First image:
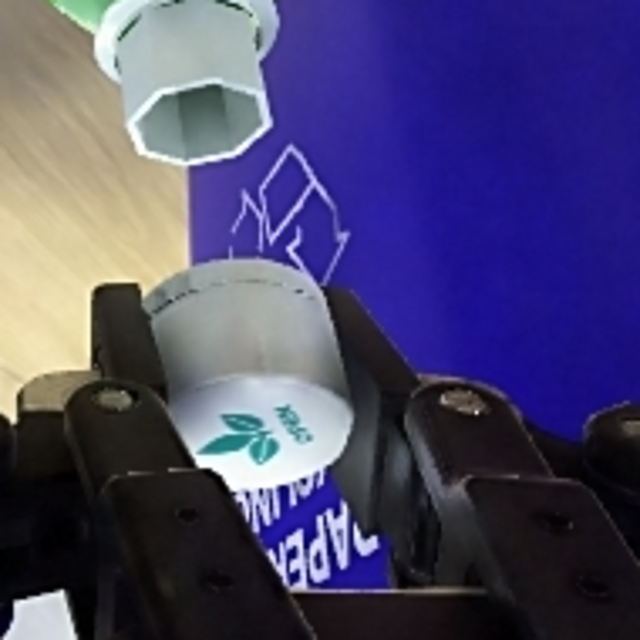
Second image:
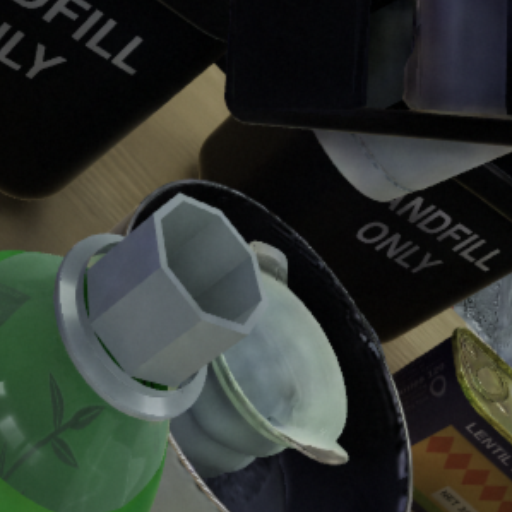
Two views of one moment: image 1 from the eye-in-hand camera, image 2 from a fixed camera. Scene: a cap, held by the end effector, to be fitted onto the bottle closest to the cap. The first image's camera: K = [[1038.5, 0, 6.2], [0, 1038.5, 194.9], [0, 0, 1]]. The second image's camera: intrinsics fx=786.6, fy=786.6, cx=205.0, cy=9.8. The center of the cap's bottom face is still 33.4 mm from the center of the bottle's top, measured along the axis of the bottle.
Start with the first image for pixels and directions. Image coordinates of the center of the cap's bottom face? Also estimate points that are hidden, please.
(227,321)

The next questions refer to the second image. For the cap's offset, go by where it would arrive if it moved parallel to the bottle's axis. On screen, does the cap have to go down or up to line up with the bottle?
Down

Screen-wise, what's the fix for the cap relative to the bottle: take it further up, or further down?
Take it further down on the screen.

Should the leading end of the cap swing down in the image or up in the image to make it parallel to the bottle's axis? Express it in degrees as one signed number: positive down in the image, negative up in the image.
13

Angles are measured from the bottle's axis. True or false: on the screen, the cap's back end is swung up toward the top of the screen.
False

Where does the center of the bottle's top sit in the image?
(212,259)

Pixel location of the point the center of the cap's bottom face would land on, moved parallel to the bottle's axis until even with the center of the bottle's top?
(190,228)

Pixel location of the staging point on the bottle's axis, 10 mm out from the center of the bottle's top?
(255,225)

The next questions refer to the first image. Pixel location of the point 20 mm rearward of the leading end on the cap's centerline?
(248,433)

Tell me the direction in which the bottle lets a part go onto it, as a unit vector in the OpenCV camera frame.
[-0.03, -0.84, 0.54]

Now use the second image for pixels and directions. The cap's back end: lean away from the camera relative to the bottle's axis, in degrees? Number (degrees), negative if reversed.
-2

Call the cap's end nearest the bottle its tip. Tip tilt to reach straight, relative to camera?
2° toward the camera.

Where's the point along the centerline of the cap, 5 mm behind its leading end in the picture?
(373,88)

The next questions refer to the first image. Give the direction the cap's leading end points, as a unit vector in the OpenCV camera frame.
[0.01, -0.70, 0.72]

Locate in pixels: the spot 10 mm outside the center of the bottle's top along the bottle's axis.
(207,174)

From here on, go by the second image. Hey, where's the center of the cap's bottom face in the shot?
(343,102)

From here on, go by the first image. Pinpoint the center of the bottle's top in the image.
(199,124)

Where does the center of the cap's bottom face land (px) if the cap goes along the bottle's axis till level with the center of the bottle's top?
(200,144)
